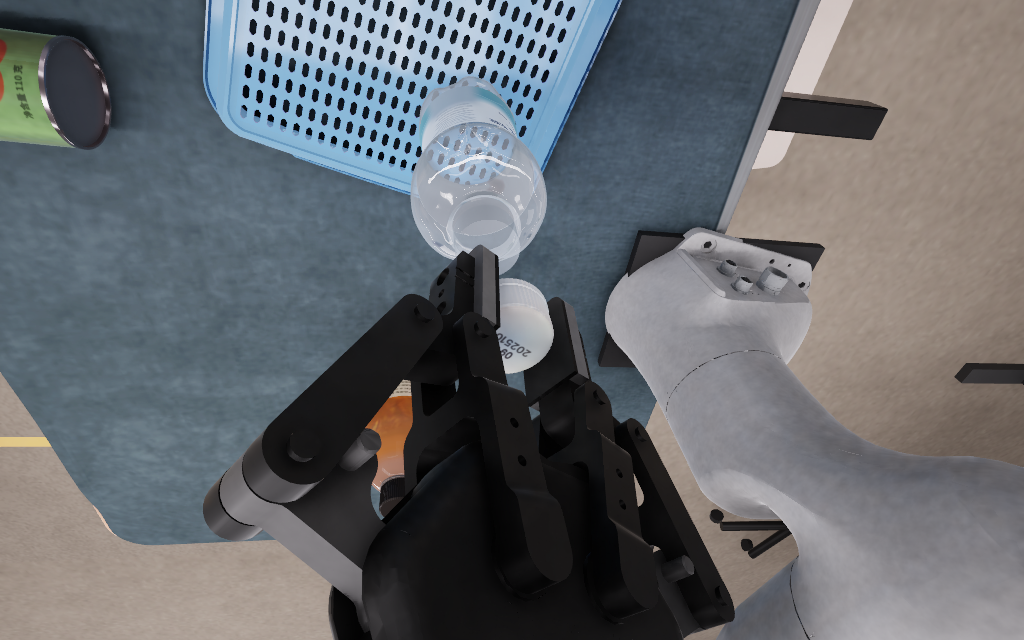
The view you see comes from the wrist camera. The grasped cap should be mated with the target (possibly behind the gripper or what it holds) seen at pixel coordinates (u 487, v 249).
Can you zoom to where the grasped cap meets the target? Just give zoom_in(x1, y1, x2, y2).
zoom_in(390, 210, 630, 450)
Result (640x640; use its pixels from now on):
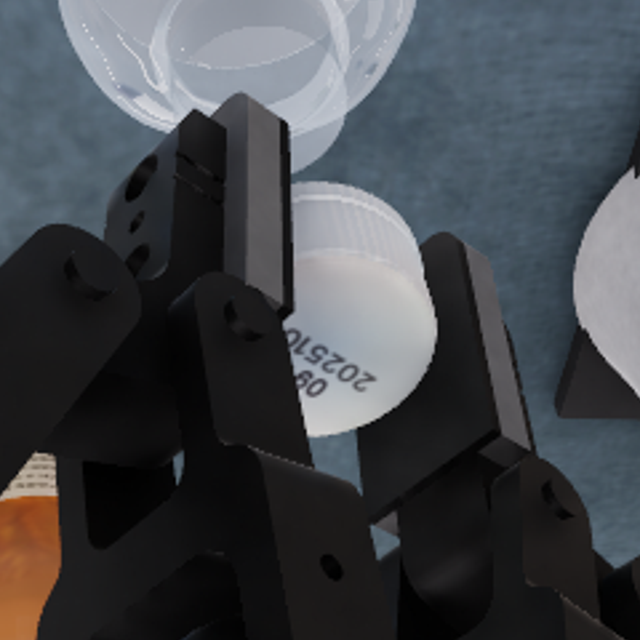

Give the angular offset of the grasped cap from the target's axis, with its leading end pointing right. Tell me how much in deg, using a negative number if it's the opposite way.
-2

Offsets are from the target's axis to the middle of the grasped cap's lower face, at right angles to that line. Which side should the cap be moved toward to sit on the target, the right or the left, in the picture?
left

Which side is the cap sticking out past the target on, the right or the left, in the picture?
right

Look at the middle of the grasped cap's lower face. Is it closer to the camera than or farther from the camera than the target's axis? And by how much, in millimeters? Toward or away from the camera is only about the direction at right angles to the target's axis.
farther, 10.8 mm

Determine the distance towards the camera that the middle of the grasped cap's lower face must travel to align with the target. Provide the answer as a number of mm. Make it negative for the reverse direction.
+10.8
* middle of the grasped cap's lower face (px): [305, 281]
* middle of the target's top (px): [260, 105]
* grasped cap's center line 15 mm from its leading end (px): [322, 352]
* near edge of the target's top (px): [245, 26]
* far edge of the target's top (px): [273, 179]
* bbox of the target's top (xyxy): [171, 25, 347, 180]
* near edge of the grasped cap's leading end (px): [288, 183]
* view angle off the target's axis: 30°
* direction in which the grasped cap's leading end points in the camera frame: [-0.15, -0.58, 0.80]
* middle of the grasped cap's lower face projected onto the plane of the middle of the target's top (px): [284, 167]
